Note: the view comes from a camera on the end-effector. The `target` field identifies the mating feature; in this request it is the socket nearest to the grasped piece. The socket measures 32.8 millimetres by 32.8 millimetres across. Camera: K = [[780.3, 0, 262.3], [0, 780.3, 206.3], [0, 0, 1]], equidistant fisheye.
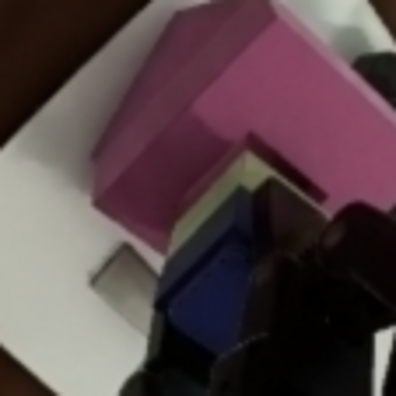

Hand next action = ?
Swing the grasped piece's rear end 10 deg to the right and 3 deg further from the camera, pivoting on its leading end. Turn it 4 deg clockwise, as seen from its rear end. Then slide it straight in.

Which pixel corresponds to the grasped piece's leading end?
x=254, y=221

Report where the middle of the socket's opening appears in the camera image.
x=251, y=201

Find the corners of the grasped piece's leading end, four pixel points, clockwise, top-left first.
x=246, y=148, x=334, y=217, x=260, y=287, x=175, y=224

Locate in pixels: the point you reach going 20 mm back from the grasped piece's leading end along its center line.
x=248, y=260

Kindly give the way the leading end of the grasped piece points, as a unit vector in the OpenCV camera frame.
[0.06, -0.49, 0.87]

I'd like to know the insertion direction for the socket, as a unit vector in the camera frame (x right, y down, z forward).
[-0.12, -0.51, 0.85]

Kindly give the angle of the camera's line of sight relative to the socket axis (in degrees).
31 deg

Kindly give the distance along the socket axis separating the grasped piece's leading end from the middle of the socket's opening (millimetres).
10.2 mm

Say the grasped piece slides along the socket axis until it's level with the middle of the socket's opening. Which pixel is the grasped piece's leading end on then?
x=250, y=202

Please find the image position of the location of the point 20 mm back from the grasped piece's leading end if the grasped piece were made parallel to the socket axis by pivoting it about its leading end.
x=263, y=262
